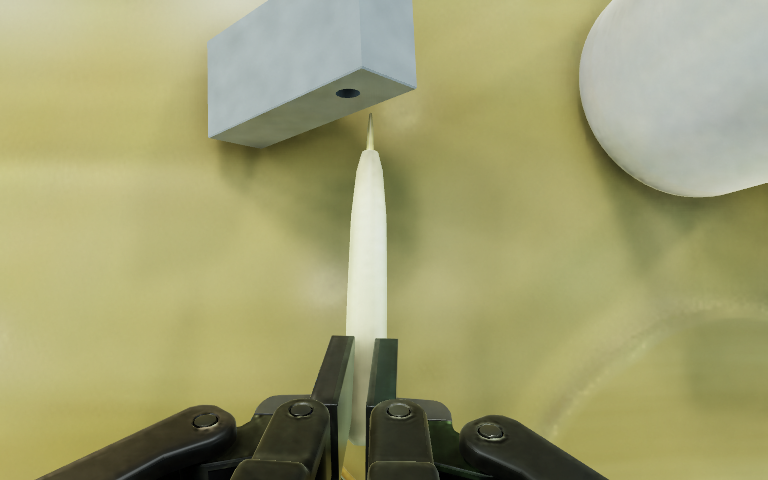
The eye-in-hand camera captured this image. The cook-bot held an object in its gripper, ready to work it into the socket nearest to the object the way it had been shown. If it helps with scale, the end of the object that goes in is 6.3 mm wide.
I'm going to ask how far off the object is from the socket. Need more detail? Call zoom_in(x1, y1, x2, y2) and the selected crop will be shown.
zoom_in(280, 60, 430, 210)
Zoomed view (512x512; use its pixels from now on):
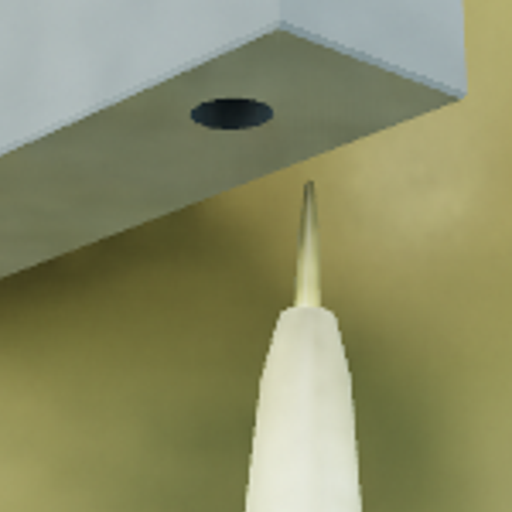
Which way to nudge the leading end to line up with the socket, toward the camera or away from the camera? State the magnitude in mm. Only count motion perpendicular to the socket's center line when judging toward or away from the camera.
Toward, 0.2 mm
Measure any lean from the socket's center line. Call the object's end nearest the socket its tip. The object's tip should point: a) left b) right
a
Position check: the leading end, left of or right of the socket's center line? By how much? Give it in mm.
Right, 7.3 mm
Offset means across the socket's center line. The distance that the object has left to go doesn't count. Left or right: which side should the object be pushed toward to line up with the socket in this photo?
left
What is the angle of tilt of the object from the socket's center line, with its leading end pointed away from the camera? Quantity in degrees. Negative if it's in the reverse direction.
10.1
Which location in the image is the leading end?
(309, 182)
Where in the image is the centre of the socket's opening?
(232, 114)
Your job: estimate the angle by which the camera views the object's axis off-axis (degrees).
60.4°
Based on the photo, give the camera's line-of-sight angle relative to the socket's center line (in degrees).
68.5°
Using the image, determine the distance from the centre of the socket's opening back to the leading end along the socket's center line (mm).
7.1 mm
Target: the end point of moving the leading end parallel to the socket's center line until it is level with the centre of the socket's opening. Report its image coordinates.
(306, 112)
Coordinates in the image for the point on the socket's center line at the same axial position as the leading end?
(234, 184)
